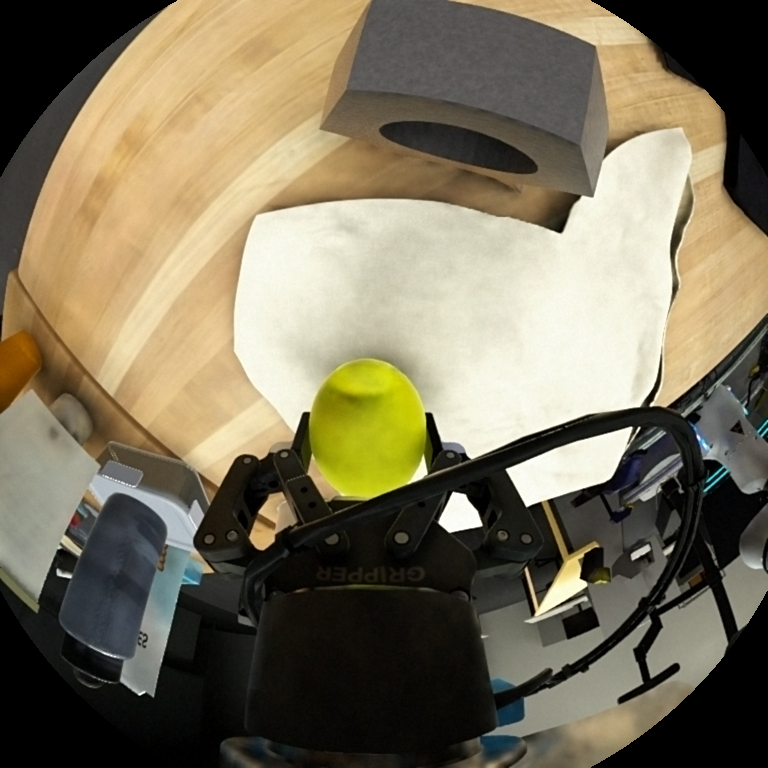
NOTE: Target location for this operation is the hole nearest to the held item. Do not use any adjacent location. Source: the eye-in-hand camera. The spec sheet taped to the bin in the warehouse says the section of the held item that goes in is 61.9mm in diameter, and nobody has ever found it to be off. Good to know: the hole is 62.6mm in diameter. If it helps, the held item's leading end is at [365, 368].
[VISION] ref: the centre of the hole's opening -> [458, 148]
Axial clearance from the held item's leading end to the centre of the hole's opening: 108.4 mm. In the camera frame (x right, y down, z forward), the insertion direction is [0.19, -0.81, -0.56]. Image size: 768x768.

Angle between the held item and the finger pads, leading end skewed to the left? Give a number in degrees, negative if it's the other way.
1
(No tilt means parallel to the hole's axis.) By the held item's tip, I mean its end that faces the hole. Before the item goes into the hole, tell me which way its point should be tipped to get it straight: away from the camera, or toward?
Away
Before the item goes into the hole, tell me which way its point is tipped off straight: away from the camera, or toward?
Toward
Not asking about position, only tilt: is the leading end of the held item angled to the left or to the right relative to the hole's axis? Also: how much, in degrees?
Left, 9 deg
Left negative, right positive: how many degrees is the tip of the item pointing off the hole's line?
-9°
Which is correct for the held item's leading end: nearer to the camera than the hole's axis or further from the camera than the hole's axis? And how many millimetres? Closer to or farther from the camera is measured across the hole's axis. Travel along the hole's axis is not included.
Further, 0.9 mm
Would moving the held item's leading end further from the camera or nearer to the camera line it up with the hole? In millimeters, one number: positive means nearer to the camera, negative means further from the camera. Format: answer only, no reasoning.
0.9
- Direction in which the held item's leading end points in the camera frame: [0.01, -0.76, -0.65]
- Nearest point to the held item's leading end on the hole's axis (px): [401, 377]
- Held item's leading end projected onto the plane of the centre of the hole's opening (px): [412, 138]
